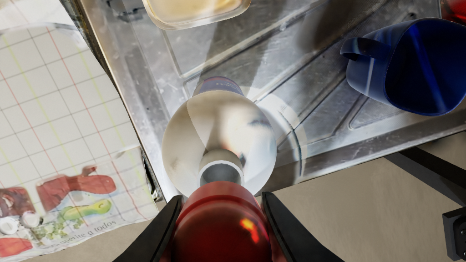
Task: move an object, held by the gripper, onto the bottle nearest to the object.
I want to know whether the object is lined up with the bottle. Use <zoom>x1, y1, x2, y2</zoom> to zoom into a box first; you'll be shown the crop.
<zoom>120, 92, 290, 262</zoom>
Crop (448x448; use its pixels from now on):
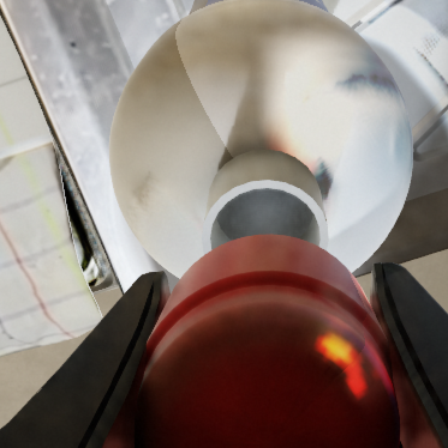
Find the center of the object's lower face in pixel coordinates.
(268, 336)
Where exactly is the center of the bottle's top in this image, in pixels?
(265, 239)
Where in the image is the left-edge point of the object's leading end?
(162, 340)
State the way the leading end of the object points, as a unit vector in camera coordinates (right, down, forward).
[-0.04, -0.01, 1.00]
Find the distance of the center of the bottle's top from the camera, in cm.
13.2 cm
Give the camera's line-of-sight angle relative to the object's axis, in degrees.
18°
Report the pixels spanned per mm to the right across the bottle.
5.7
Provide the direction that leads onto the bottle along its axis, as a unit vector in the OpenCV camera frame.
[-0.05, -0.27, 0.96]
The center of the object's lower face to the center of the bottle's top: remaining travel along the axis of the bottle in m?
0.0327 m
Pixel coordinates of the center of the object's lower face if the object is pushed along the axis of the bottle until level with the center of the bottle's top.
(265, 229)
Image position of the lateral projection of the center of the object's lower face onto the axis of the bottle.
(268, 348)
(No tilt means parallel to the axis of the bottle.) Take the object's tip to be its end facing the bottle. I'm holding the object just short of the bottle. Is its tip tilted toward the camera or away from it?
Away from the camera.
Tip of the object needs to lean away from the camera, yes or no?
No
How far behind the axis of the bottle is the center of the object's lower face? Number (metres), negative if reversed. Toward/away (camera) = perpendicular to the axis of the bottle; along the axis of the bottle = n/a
-0.0018
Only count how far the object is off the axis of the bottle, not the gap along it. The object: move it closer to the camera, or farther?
Farther
